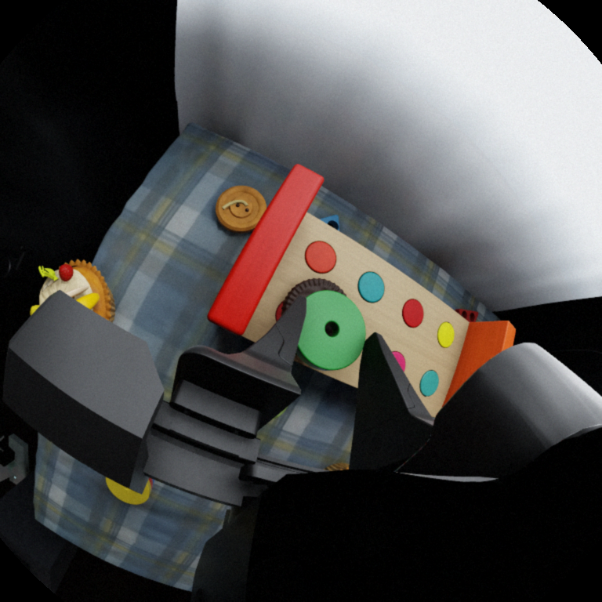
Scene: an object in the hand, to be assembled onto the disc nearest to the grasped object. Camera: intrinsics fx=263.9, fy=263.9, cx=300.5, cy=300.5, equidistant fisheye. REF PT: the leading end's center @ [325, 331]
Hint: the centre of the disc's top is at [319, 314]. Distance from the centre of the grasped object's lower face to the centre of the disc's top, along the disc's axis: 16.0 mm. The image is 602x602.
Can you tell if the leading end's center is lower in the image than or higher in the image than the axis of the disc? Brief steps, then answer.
Leading end at [325, 331], disc at [319, 314]
Gap along the axis ≈ 16.0 mm
Pushed straight on, it lands at [316, 331]
Its miss has a component of 16.2 px toward the bottom of the picture
Scale that way ≈ 1.64 px/mm
Offset = 16.2 / 1.64 = 9.9 mm
Answer: lower
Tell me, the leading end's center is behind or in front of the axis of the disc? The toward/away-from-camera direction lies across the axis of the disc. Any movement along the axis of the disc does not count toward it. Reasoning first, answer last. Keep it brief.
Leading end at [325, 331], disc at [319, 314]
Gap along the axis ≈ 16.0 mm
Pushed straight on, it lands at [316, 331]
Its miss has a component of 4.1 px toward the viewer
Scale that way ≈ 1.55 px/mm
Offset = 4.1 / 1.55 = 2.6 mm
Answer: in front
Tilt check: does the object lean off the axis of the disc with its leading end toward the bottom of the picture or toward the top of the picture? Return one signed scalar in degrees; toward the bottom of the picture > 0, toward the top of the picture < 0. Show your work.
Leading end at [325, 331]
10 mm back along its center line: [334, 328]
If it were straight, that would be at [332, 332]
The difference has a component of 3.7 px toward the top of the picture
At about 1.94 px/mm, that's 3.7 / 1.94 = 1.9 mm
Its back end leans asin(1.9 / 10) = 11° that way, so its leading end points toward the bottom of the picture
Answer: 11
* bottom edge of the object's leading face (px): [329, 370]
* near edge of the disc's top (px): [284, 314]
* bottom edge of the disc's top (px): [320, 351]
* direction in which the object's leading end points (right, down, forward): [-0.35, 0.27, 0.90]
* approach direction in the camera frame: [-0.28, 0.08, 0.96]
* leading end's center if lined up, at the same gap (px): [329, 313]
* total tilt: 12 degrees
